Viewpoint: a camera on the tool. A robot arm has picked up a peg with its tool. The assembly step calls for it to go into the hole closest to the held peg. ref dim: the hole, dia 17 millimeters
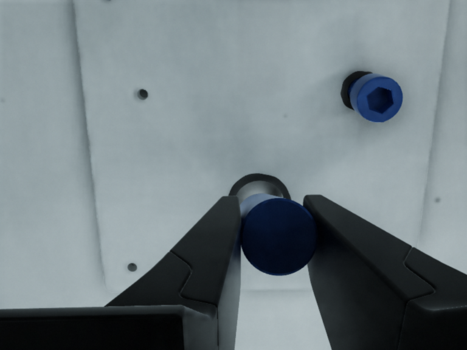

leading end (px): (261, 218)
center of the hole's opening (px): (259, 204)
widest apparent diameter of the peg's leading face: 51 px
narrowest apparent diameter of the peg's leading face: 51 px
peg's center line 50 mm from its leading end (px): (279, 236)
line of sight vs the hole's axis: 22°
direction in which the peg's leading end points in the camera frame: [-0.01, 0.03, 1.00]
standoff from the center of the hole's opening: 12 mm
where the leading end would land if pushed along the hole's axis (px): (258, 204)
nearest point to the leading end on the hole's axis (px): (261, 219)
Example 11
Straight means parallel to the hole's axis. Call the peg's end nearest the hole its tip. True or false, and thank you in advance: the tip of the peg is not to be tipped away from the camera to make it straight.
True
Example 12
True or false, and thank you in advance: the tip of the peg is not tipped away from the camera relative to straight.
False
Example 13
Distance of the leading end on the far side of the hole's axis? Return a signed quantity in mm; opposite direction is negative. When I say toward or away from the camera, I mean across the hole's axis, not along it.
0
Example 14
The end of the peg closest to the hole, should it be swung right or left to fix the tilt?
It should be swung right.
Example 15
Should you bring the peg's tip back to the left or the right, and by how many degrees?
The right, 4°
